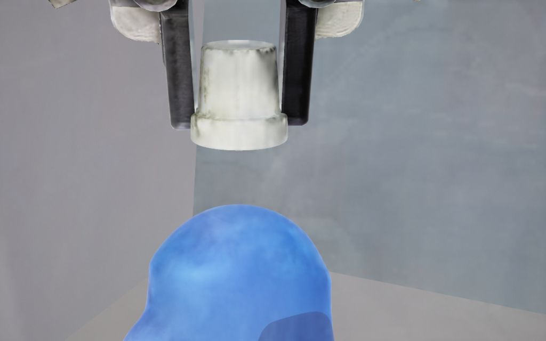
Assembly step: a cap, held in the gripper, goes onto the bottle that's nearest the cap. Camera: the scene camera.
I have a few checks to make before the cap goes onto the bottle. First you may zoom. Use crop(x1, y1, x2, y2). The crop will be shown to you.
crop(100, 50, 360, 310)
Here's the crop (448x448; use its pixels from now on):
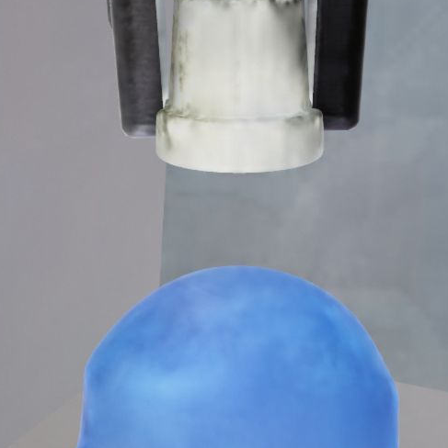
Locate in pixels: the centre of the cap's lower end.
(239, 153)
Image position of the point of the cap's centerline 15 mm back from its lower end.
(239, 56)
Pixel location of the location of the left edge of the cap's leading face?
(156, 153)
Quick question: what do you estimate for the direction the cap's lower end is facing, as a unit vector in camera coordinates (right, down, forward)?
[-0.01, 0.96, 0.26]
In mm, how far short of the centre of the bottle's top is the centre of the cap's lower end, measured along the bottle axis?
22 mm
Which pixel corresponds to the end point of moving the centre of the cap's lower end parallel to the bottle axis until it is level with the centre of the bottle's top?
(231, 288)
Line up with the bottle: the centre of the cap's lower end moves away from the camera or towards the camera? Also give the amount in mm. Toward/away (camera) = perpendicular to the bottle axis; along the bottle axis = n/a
7 mm away
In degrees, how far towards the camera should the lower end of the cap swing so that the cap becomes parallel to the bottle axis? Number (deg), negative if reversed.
-1
